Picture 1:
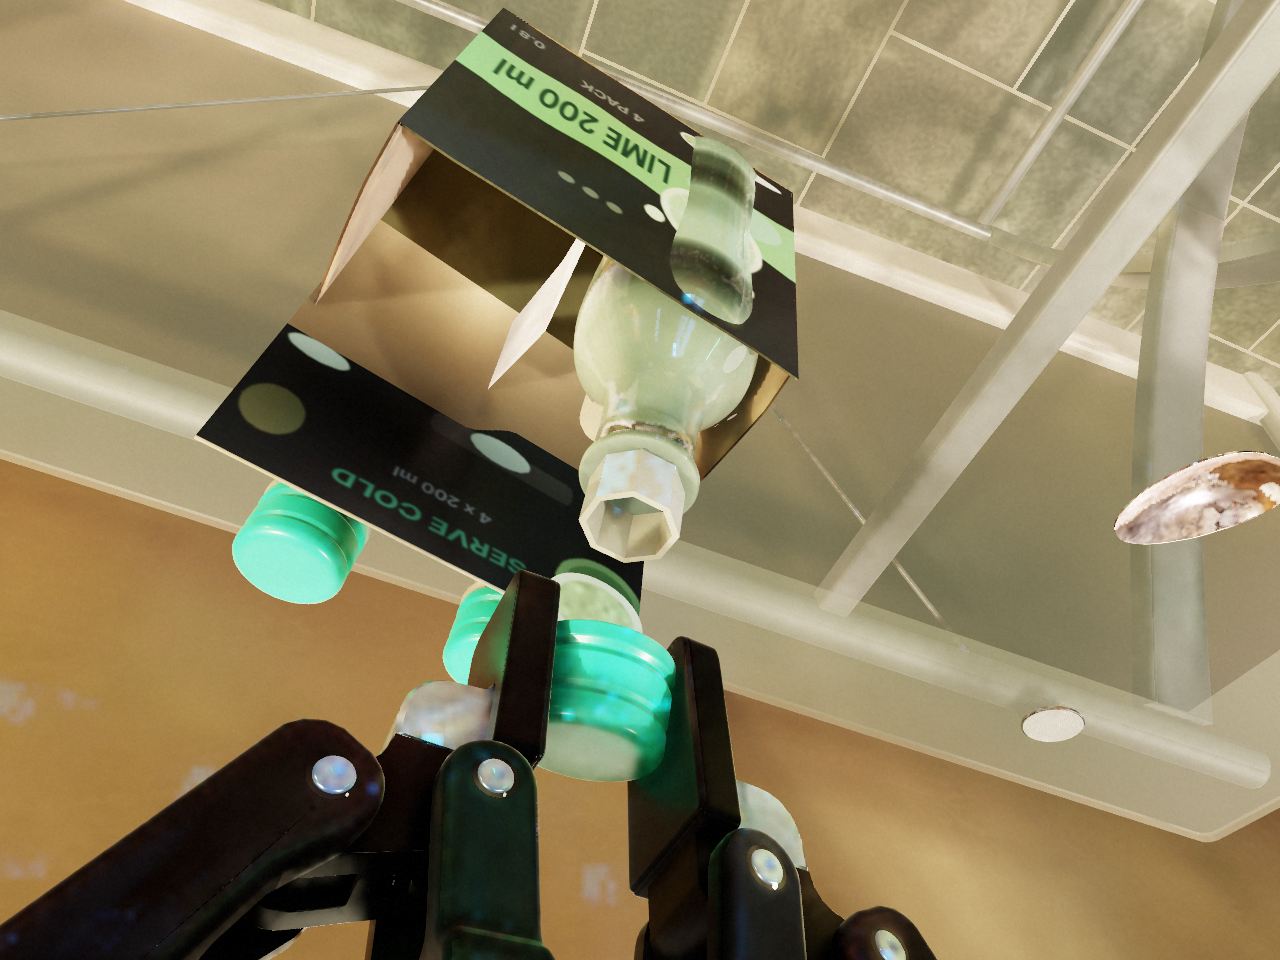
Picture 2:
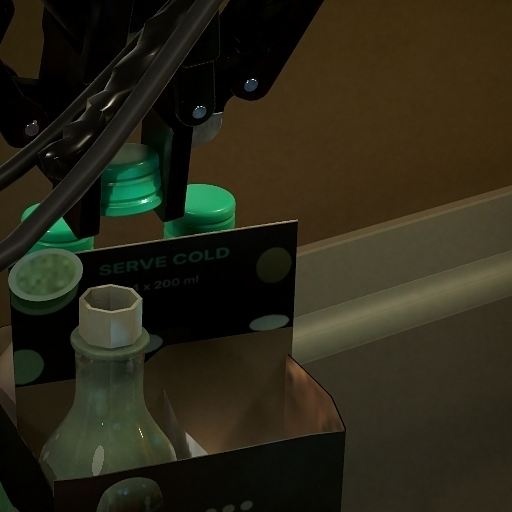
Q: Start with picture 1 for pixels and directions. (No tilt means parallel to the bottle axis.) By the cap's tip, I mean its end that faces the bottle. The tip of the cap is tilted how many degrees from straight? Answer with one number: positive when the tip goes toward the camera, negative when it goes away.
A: +9°
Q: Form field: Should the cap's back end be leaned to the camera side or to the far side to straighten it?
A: The back end should be leaned 9° to the camera side.
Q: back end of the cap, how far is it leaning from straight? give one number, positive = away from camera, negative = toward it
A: +9°
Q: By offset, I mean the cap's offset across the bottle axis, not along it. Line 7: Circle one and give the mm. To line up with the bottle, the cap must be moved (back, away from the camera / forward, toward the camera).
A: Back, away from the camera, 4 mm
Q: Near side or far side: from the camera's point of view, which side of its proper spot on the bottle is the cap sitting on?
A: Near side
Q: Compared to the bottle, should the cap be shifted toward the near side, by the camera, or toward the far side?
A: Toward the far side, 4 mm.
